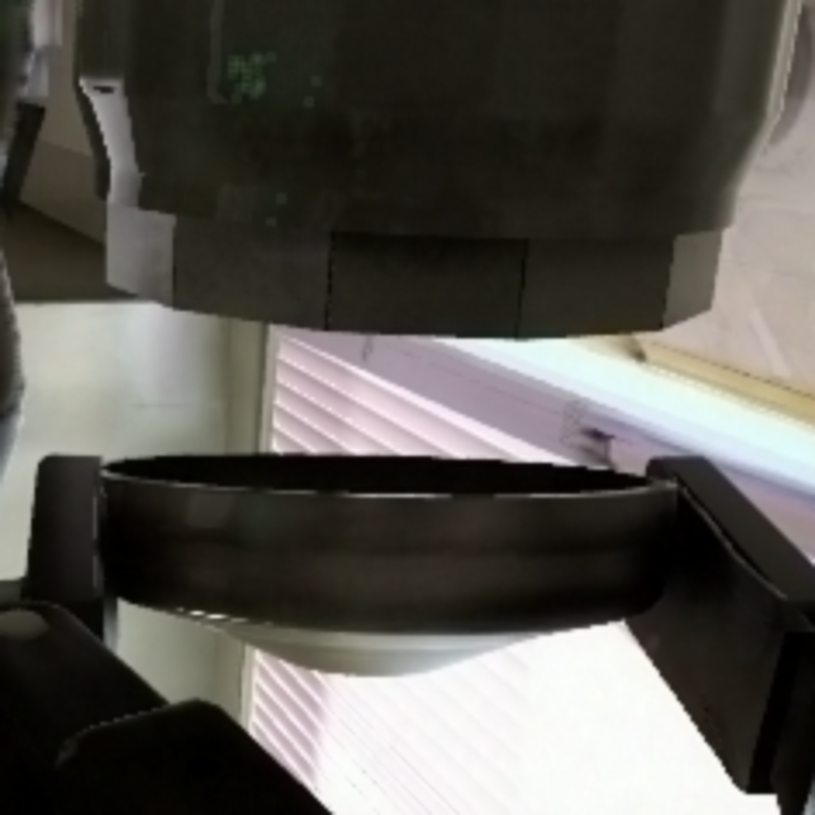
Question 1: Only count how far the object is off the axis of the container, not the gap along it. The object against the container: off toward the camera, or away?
away
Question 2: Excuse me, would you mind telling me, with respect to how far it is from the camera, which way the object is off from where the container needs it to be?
Too far from the camera
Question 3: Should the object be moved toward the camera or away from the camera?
toward the camera
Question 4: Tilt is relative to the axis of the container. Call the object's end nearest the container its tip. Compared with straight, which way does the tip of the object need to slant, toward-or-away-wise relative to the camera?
Toward the camera
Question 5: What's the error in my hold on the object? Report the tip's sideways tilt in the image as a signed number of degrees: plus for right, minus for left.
-3°
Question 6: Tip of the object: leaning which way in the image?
Left
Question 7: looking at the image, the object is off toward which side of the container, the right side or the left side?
the left side
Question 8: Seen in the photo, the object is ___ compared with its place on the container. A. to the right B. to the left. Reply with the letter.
B
